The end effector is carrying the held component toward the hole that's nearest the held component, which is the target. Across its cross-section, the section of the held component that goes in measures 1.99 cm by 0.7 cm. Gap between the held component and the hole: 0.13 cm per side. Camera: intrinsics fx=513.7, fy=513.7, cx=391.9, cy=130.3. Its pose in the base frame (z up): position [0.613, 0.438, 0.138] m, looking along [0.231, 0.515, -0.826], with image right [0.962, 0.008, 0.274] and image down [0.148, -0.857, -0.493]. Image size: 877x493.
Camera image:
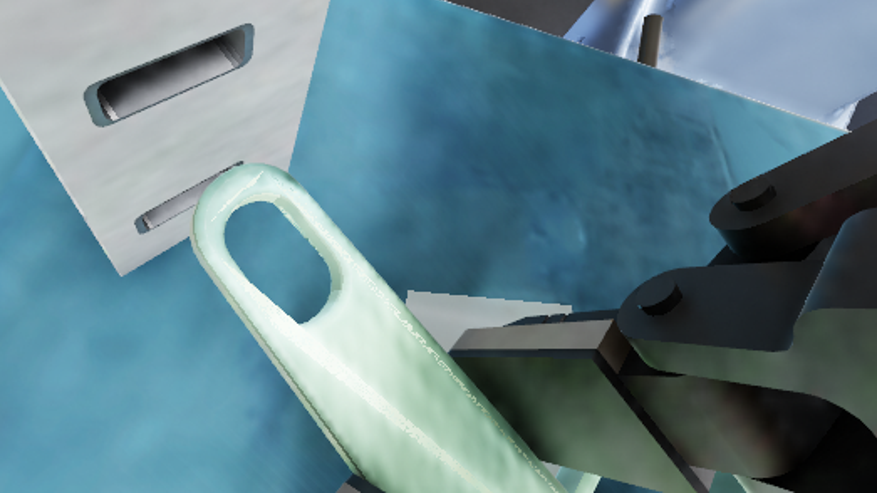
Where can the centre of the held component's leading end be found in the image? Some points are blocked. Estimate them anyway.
(219, 177)
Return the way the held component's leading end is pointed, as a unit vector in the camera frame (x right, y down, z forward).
[-0.60, -0.80, 0.00]
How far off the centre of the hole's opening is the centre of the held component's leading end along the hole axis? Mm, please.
13 mm
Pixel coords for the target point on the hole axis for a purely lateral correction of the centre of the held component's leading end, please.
(227, 141)
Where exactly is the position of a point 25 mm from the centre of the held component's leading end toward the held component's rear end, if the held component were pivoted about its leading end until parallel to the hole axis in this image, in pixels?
(313, 308)
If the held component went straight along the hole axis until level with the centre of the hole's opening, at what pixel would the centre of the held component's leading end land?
(175, 115)
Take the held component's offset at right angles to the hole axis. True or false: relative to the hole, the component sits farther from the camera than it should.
True
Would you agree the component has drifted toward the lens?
No
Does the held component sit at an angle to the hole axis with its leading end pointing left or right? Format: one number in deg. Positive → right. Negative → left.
-1.1
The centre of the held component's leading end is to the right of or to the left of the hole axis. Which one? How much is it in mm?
4 mm left
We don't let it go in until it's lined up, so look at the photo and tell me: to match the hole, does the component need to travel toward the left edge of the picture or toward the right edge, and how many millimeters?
Toward the right edge, 4 mm
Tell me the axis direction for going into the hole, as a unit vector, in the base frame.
[-0.66, 0.75, 0.00]
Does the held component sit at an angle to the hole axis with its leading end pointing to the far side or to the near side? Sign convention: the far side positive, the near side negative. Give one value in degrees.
-14.1
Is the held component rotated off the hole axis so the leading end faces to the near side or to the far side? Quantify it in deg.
14.1° to the near side
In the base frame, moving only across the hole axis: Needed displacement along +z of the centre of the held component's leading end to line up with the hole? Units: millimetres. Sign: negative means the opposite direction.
11
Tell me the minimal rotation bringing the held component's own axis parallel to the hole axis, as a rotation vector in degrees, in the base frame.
[-10, -9, -5]
